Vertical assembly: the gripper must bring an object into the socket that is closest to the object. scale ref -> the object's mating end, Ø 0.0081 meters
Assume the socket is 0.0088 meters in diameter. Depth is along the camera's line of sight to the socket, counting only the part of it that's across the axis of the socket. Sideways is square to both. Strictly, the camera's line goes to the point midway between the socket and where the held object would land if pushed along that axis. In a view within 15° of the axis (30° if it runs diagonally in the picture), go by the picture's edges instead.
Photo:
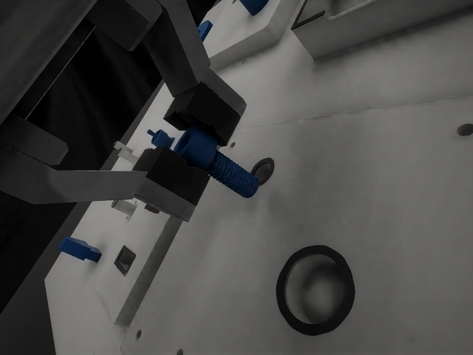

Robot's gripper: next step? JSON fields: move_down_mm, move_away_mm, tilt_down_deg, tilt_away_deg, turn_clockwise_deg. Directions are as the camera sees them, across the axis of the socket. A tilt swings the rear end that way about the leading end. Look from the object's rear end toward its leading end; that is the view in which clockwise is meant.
{"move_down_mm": -7.0, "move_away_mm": 11.0, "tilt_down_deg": -1, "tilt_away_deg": -5, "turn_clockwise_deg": 0}
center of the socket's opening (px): [261, 172]
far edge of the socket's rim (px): [255, 168]
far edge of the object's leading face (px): [246, 184]
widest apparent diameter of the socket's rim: 23 px
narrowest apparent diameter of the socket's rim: 13 px
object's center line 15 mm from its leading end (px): [217, 165]
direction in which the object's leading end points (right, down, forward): [0.73, 0.49, 0.47]
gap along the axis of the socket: 8 mm
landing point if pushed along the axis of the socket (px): [264, 198]
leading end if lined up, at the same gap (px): [248, 162]
